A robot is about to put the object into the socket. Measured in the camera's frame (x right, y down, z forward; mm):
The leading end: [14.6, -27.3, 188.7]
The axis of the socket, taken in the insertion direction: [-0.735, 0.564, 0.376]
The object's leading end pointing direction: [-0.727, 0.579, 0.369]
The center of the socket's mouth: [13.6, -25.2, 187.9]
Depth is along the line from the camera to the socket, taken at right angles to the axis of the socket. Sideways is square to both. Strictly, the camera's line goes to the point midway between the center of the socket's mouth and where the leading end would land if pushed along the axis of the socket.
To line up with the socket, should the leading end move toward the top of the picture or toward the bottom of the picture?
Down

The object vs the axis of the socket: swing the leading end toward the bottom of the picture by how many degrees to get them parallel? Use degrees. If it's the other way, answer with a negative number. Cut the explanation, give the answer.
-1

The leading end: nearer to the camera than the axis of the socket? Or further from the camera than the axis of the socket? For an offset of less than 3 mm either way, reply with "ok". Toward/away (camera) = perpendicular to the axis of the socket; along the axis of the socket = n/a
ok
